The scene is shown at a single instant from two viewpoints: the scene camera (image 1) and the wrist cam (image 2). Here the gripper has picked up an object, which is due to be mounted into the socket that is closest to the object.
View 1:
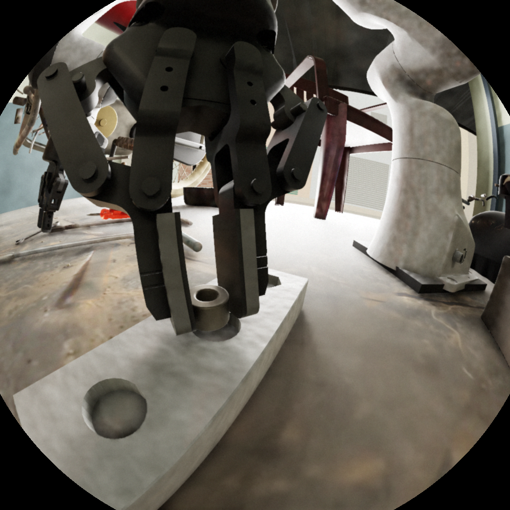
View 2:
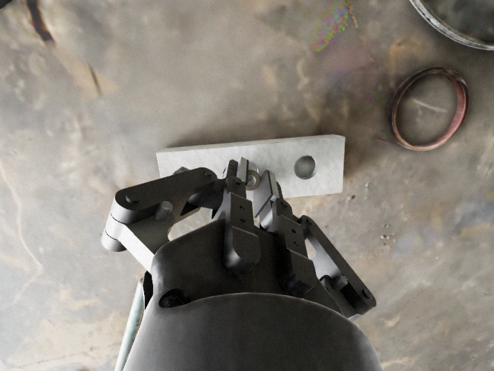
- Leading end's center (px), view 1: [208, 317]
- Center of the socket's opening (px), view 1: [215, 324]
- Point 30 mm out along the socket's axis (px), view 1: [215, 252]
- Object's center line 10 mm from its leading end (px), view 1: [206, 296]
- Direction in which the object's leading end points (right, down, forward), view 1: [-0.07, 0.93, 0.35]
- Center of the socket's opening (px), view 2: [246, 173]
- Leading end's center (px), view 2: [248, 177]
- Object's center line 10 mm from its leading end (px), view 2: [249, 180]
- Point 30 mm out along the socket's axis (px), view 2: [249, 183]
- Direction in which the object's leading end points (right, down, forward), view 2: [-0.12, -0.30, 0.95]
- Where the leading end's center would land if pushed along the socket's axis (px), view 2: [247, 176]
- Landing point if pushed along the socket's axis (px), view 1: [208, 323]

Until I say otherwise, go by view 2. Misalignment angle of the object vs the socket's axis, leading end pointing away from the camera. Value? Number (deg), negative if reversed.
-1.0
